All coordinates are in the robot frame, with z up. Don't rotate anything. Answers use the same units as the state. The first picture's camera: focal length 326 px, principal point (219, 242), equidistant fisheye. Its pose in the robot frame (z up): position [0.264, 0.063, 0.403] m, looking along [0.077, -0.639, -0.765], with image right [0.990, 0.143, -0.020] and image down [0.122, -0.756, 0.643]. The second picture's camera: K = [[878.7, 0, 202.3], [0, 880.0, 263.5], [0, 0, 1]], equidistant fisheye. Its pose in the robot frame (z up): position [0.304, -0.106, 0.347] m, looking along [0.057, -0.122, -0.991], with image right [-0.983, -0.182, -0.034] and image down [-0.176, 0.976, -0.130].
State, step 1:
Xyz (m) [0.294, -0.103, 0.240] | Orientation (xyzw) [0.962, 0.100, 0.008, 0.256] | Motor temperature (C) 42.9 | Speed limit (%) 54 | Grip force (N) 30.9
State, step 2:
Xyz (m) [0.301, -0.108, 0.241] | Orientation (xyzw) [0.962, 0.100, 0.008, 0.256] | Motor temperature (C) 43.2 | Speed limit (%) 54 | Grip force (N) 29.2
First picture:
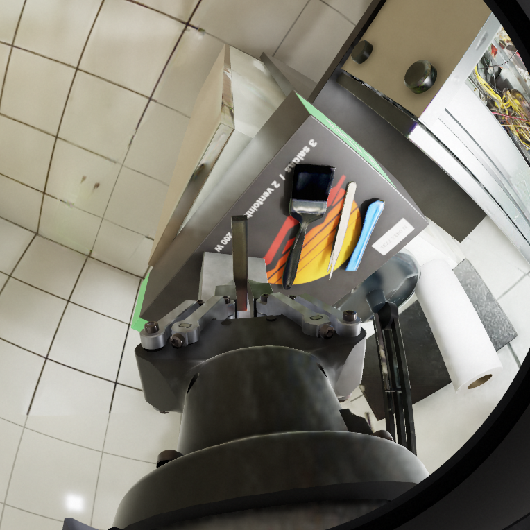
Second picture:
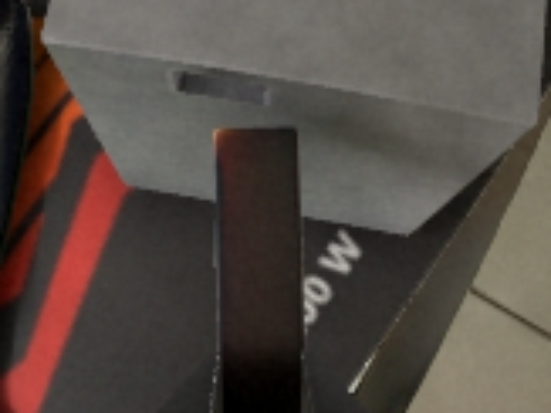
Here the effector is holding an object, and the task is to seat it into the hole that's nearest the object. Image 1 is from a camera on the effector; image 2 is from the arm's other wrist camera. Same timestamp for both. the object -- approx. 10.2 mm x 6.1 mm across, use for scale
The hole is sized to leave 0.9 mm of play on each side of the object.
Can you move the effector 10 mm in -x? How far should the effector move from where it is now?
[-0.010, 0.000, 0.000]
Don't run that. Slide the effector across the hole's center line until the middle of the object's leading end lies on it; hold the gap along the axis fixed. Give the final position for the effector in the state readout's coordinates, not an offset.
[0.306, -0.108, 0.244]
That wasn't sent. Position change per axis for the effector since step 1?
[0.007, -0.005, 0.001]
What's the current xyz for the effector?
[0.301, -0.108, 0.241]
